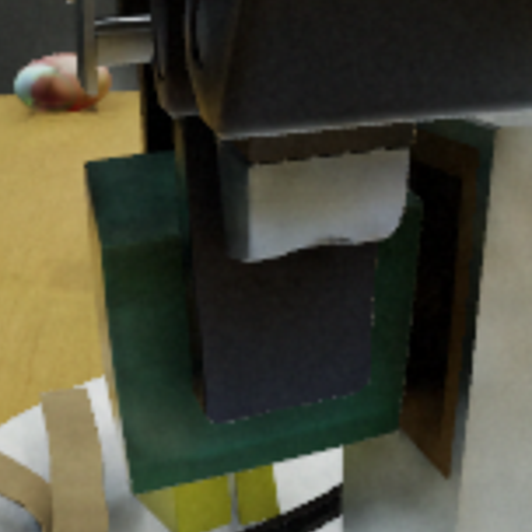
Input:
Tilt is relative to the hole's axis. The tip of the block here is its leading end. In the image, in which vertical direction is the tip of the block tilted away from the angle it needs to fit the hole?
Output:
Up
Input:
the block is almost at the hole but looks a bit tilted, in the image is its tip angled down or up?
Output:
its tip is angled up.
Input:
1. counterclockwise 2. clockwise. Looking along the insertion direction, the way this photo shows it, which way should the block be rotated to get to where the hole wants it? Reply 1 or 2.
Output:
1
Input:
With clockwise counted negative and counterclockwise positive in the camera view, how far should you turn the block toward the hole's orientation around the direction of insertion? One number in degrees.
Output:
+10°
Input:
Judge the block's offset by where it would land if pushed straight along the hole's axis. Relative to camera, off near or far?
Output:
Far
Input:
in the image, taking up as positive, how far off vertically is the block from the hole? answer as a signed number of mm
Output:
+1.4 mm
